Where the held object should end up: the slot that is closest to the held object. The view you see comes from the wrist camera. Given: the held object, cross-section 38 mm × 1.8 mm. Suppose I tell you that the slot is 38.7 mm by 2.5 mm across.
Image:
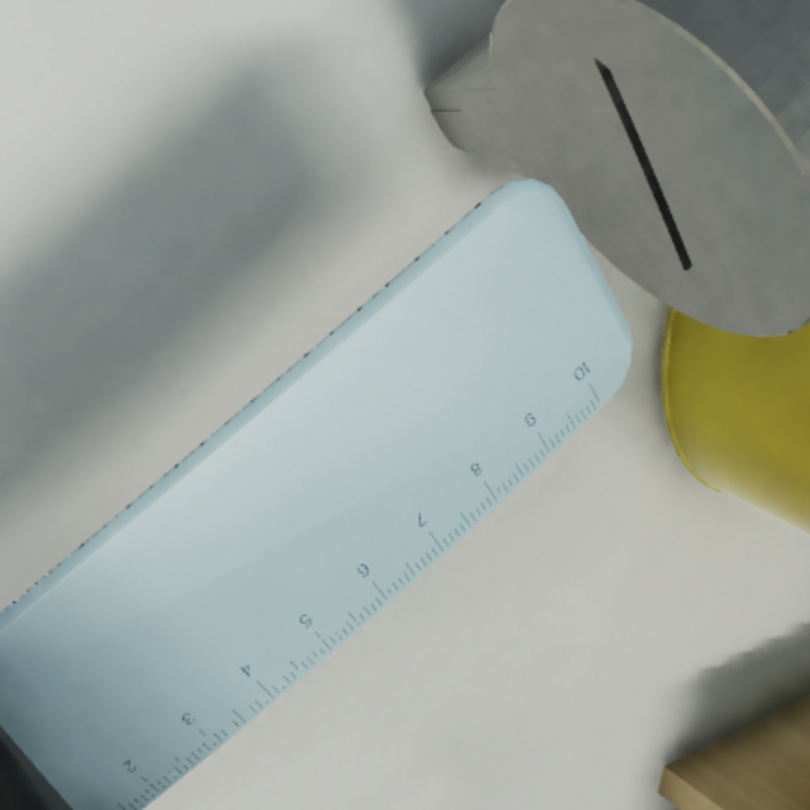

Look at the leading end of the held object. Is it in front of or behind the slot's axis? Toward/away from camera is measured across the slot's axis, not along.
In front
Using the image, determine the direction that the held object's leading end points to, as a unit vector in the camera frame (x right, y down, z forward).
[0.76, -0.64, 0.11]
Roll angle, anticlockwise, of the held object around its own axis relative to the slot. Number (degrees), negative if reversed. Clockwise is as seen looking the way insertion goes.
2
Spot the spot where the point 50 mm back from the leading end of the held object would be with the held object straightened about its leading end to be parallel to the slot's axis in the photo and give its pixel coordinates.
(328, 522)
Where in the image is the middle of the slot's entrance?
(648, 171)
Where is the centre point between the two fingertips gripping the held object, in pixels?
(3, 772)
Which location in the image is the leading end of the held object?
(598, 264)
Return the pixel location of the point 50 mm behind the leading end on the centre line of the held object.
(320, 516)
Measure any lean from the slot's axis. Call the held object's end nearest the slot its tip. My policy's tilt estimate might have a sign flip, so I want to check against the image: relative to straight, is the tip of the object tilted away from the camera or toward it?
The tip is tilted toward the camera.
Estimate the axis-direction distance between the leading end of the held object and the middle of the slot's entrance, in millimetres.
17.9 mm
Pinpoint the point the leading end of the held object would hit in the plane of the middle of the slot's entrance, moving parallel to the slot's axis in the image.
(679, 183)
